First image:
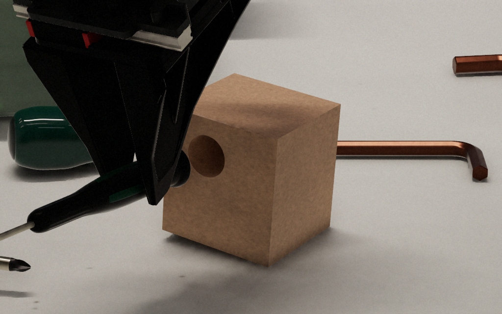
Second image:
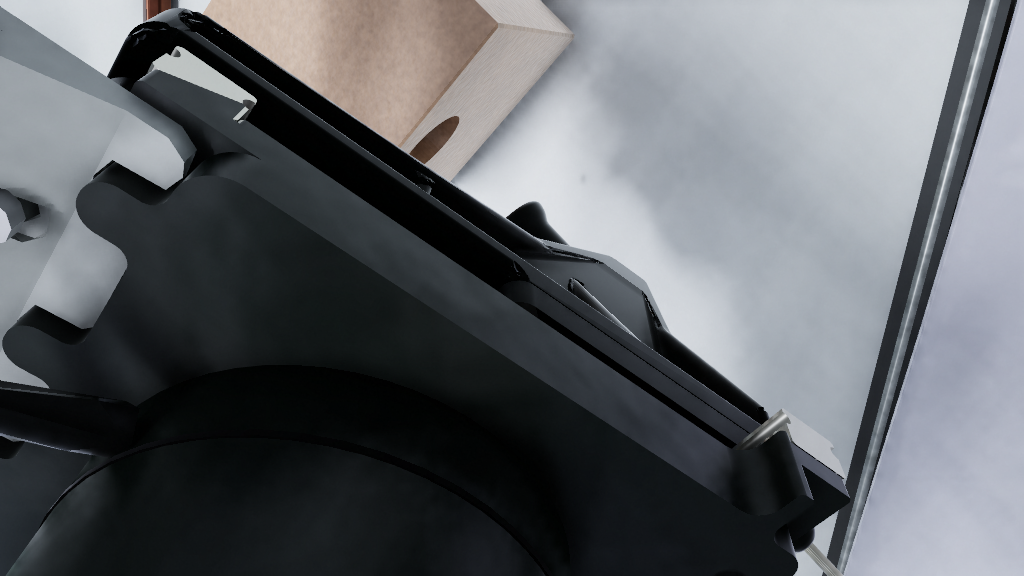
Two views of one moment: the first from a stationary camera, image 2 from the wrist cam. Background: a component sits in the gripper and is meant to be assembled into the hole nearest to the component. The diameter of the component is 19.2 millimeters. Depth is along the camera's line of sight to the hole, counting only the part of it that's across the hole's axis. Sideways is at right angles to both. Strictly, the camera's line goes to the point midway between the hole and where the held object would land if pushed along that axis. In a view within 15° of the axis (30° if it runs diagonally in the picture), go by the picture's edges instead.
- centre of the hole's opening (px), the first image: [206, 156]
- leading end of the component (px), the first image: [174, 165]
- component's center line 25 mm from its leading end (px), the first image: [141, 178]
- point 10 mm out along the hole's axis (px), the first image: [193, 163]
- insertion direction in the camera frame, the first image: [0.55, -0.30, 0.78]
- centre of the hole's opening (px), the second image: [429, 146]
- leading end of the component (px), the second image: [504, 225]
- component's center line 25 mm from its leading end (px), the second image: [577, 302]
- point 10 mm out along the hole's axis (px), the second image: [458, 175]
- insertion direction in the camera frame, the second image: [-0.70, -0.71, 0.05]
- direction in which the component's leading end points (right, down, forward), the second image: [-0.68, -0.72, 0.13]
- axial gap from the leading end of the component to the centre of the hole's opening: 27.3 mm
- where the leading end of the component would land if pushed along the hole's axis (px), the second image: [424, 143]
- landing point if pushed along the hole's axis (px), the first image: [209, 146]
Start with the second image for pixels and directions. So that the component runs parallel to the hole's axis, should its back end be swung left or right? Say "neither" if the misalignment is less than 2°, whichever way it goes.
neither
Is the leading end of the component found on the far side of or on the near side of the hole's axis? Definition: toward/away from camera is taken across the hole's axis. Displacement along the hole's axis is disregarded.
near side
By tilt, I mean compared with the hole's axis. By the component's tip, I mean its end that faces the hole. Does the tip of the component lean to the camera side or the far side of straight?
It leans to the far side, by 4°.
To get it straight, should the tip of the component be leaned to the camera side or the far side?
Lean it 4° to the camera side.
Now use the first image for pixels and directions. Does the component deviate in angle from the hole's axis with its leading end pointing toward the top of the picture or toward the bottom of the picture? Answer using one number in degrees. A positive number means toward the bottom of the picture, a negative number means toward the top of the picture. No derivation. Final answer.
3
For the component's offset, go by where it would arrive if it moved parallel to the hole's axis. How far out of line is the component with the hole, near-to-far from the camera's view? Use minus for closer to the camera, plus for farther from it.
-4.6 mm
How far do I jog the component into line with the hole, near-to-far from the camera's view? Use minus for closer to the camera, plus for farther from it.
+4.6 mm
